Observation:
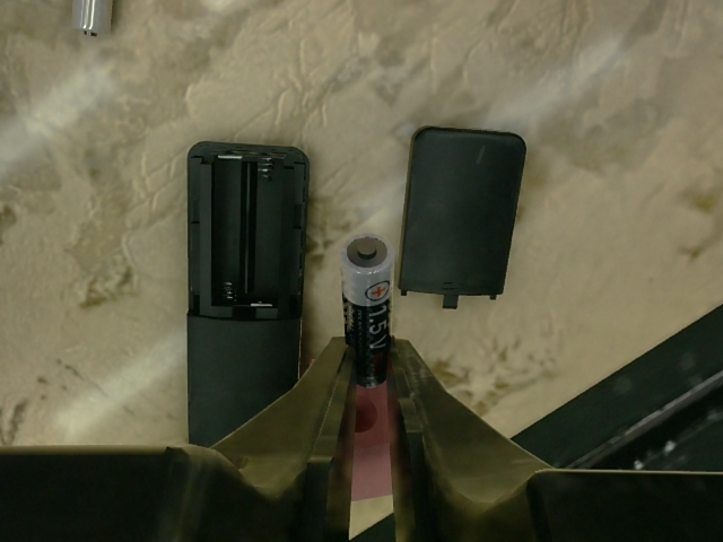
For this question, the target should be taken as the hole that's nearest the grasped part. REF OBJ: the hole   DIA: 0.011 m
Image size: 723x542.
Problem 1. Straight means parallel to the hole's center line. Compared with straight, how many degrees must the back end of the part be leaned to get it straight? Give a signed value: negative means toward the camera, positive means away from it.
+3°
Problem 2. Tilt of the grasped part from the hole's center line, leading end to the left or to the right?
right
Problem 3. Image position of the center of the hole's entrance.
(356, 413)
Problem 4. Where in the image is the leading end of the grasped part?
(368, 369)
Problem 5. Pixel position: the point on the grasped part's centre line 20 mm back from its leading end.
(367, 322)
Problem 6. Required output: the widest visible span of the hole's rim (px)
41
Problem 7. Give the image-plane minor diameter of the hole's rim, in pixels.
37
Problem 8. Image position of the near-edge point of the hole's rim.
(351, 431)
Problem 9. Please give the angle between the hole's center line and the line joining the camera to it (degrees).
28
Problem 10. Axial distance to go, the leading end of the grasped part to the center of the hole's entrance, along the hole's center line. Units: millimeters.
23.1 mm
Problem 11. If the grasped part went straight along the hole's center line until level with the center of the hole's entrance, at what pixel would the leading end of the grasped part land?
(356, 414)
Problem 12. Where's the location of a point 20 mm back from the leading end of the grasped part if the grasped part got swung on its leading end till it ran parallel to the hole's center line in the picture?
(381, 321)
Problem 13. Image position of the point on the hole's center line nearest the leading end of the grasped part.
(368, 368)
